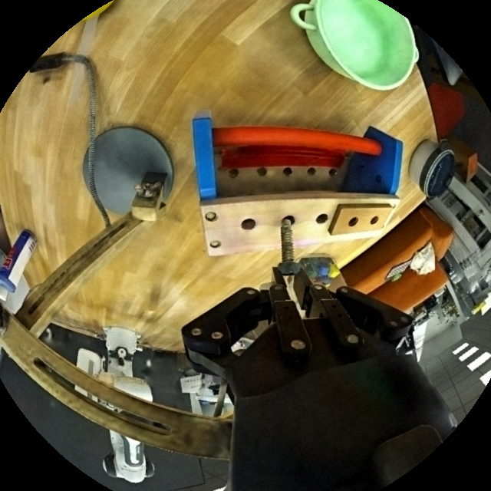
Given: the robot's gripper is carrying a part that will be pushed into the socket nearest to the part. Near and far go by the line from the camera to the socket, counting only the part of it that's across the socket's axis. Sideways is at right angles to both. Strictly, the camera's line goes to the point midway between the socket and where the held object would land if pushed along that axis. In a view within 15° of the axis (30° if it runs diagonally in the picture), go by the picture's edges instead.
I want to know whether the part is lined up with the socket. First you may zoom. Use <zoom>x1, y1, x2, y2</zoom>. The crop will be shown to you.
<zoom>250, 180, 350, 280</zoom>
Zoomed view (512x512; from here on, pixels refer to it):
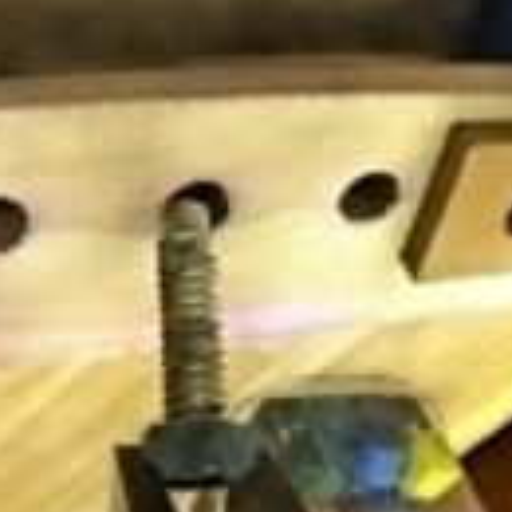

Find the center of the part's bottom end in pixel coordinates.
(184, 208)

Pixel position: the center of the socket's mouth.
(195, 209)

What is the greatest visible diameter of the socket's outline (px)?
71

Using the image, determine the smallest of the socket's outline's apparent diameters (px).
49

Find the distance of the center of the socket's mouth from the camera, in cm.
19.7 cm

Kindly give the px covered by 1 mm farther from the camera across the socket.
3.5

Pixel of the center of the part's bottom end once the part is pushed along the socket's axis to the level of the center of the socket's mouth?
(172, 181)

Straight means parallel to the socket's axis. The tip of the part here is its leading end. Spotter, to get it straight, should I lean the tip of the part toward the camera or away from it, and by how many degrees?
Away from the camera, 17°

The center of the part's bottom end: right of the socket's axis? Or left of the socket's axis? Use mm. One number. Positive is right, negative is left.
-1.7

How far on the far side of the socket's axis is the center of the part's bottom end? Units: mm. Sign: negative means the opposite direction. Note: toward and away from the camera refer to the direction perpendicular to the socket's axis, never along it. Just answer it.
-9.9

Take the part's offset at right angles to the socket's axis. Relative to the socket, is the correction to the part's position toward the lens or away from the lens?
Away from the lens

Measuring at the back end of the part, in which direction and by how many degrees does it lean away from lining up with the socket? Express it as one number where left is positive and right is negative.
+20°

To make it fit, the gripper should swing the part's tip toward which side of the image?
Left
